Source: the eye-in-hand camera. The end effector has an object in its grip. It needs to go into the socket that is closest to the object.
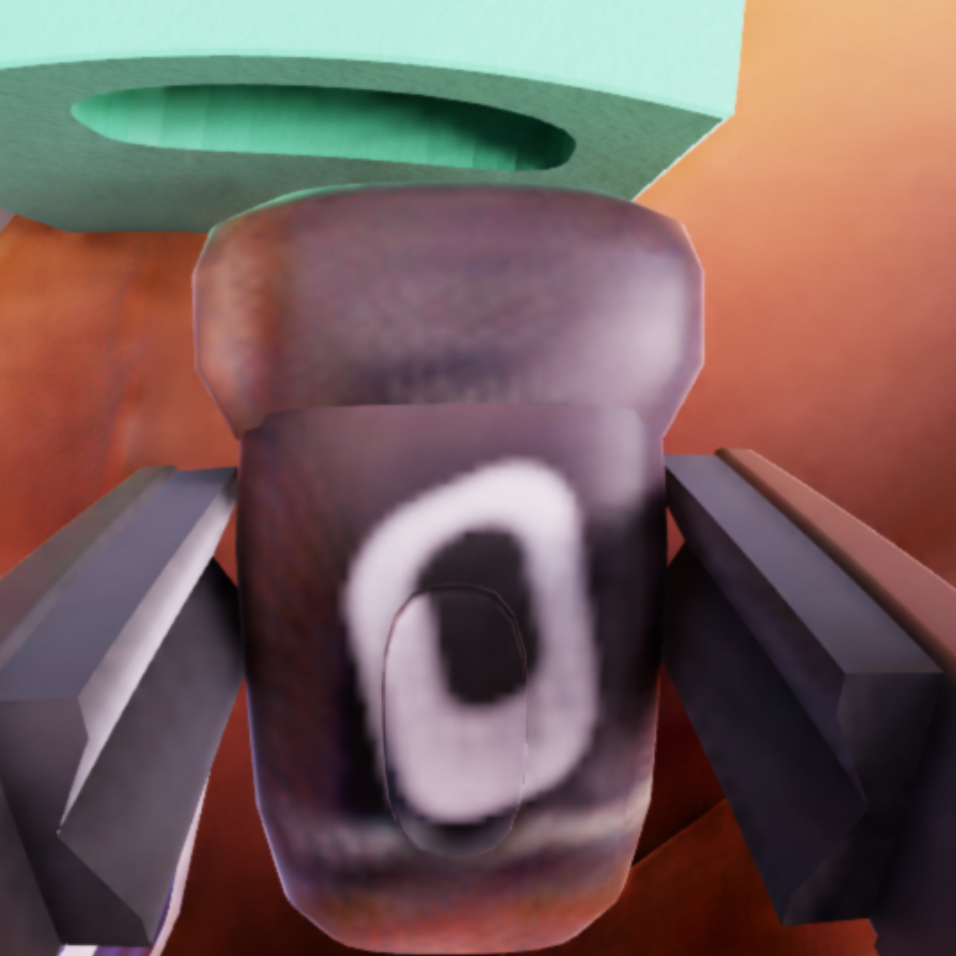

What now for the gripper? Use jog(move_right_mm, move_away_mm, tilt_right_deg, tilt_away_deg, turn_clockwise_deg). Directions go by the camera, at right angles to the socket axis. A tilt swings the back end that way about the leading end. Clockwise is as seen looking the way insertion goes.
jog(-15.1, 6.7, -8, 2, 0)
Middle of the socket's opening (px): (320, 125)
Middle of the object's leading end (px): (447, 200)
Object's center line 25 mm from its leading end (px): (450, 419)
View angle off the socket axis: 74°
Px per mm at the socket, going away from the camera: 2.3
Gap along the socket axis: 9.0 mm
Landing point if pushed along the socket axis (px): (457, 125)
